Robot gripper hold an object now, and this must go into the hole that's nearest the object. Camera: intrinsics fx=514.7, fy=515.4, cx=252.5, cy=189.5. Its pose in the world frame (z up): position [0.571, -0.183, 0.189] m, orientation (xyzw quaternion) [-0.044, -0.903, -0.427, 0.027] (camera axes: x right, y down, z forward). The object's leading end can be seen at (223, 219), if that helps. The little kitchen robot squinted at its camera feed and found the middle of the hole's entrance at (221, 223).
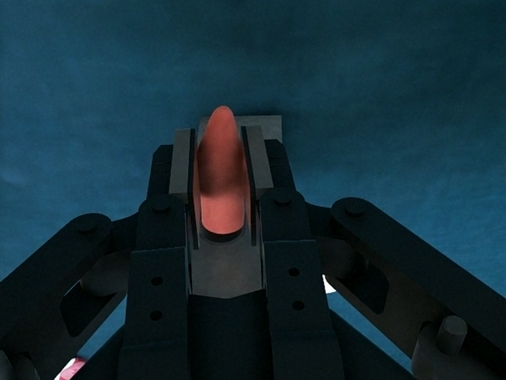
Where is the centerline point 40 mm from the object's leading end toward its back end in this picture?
(219, 123)
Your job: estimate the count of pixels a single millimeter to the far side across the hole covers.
2.0
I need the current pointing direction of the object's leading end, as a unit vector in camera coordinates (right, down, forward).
[-0.01, 0.79, 0.61]
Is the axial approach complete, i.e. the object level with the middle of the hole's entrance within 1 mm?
No
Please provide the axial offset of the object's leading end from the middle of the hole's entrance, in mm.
19.1 mm
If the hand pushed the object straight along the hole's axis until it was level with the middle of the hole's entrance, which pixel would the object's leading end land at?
(228, 248)
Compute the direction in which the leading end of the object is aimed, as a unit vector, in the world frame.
[0.08, 0.97, 0.22]
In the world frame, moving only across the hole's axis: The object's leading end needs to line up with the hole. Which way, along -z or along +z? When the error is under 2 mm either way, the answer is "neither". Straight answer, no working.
-z
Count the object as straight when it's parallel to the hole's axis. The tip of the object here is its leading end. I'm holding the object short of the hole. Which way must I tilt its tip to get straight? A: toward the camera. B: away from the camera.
B
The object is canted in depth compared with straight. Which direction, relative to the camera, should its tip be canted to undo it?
Away from the camera
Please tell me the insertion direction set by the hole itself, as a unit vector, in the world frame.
[0.00, 1.00, 0.00]
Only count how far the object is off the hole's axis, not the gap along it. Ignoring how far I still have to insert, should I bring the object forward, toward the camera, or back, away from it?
I should bring it back.
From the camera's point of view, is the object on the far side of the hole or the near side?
The near side
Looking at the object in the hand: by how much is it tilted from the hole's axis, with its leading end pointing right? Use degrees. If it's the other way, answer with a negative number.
-6
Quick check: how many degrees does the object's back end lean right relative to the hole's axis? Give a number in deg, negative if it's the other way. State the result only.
6
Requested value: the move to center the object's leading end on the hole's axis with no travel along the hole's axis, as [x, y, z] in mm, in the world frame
[2.3, 0.0, -12.1]
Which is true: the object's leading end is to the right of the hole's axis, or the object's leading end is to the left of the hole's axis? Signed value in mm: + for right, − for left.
1.2
